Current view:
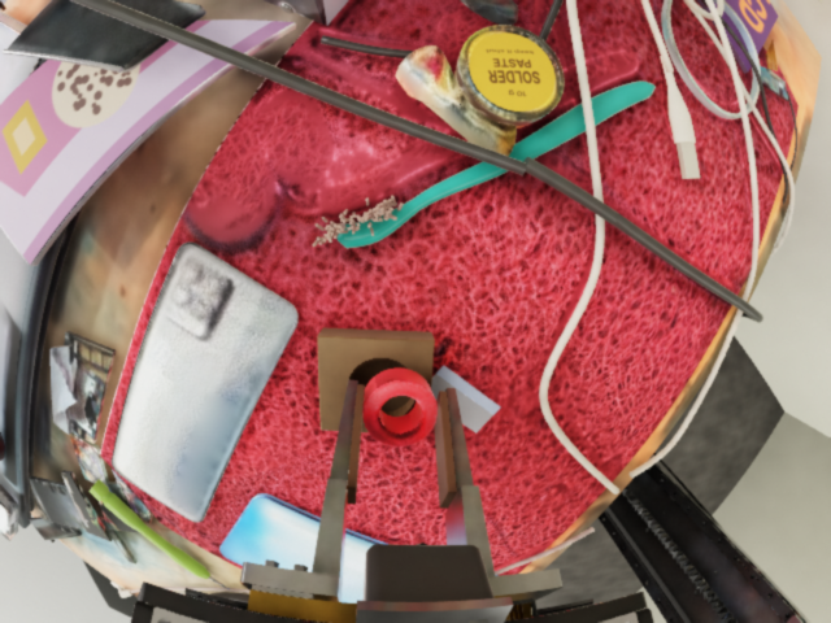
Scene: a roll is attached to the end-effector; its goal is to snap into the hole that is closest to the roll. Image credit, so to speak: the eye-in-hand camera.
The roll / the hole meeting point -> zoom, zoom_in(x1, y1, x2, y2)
zoom_in(310, 290, 480, 460)
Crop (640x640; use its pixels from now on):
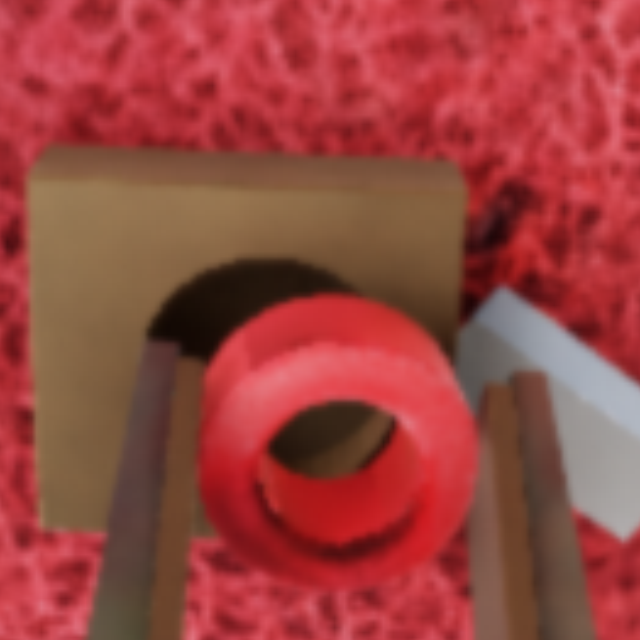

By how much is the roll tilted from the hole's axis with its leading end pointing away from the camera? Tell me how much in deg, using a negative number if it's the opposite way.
1

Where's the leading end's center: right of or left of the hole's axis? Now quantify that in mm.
right, 7.1 mm

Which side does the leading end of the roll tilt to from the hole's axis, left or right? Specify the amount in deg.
left, 5 degrees

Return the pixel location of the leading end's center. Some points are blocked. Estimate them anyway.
(327, 415)

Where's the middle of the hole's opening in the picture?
(268, 381)

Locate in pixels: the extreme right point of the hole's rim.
(399, 384)

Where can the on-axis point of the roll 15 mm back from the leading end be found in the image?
(340, 472)

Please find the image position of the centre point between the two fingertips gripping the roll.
(338, 411)

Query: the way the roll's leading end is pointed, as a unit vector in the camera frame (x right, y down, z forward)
[-0.14, -0.20, 0.97]

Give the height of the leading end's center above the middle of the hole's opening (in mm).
5.1 mm

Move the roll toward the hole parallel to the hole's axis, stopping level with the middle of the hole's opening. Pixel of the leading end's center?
(326, 397)
